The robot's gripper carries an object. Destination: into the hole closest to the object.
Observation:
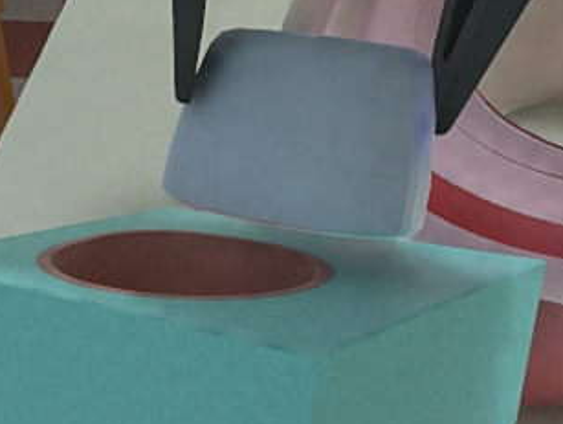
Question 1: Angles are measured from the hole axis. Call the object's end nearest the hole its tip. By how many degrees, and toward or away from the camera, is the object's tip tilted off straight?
2 degrees, toward the camera.
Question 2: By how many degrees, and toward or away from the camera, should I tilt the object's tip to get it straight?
2 degrees, away from the camera.
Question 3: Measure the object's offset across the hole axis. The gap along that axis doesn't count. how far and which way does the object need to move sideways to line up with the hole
23.9 mm left
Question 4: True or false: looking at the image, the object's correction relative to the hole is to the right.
False
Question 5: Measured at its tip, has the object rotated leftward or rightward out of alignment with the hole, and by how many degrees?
Leftward, 7°
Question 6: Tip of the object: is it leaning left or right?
Left.
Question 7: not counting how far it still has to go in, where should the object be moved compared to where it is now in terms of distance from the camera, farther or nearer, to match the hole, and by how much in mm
nearer, 12.9 mm
